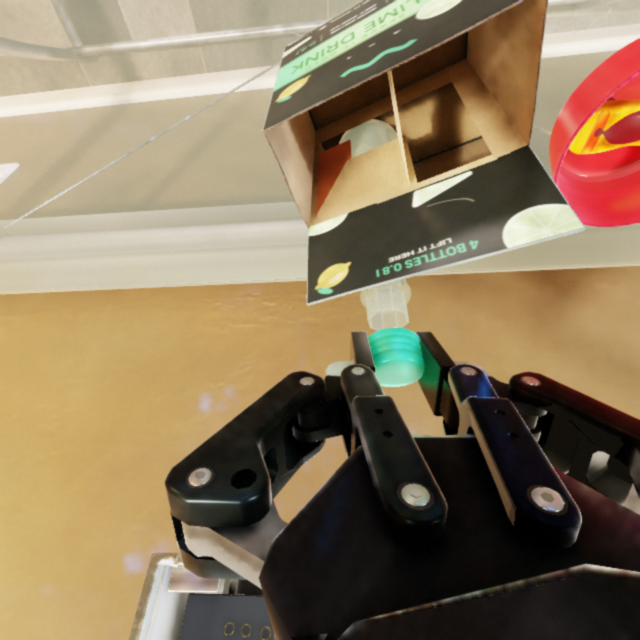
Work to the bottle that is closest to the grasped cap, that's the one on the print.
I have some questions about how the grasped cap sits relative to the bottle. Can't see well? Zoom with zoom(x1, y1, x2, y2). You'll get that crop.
zoom(340, 260, 450, 370)
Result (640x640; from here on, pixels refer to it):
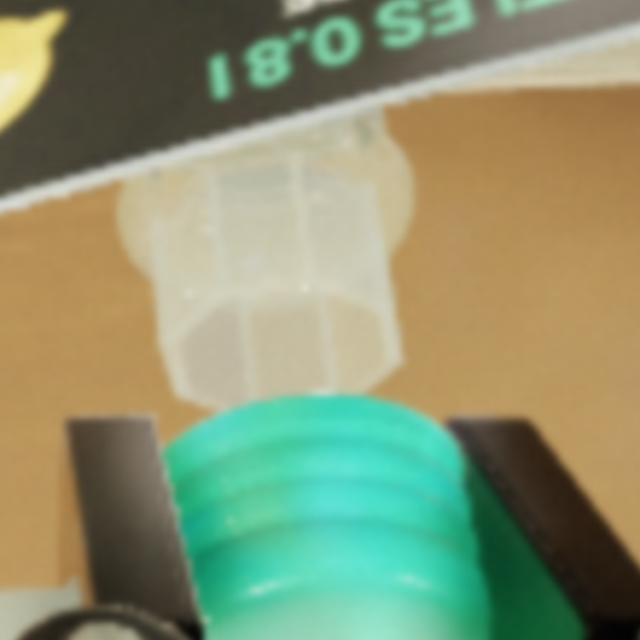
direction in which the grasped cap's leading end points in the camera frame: [0.00, -0.79, 0.61]
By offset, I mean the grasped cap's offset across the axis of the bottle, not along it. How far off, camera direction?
2 mm too far from the camera.
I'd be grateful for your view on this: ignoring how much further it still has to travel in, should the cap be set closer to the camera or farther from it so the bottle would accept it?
closer
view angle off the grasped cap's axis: 57°
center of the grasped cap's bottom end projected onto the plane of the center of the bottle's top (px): [284, 363]
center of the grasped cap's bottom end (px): [298, 481]
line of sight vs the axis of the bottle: 53°
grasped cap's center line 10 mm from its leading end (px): [314, 589]
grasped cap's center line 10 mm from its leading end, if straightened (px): [311, 590]
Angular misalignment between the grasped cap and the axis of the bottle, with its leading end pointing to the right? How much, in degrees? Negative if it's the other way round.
-1
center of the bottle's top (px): [281, 352]
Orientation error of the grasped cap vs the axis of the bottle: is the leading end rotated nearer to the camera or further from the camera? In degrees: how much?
0°
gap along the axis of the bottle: 12 mm
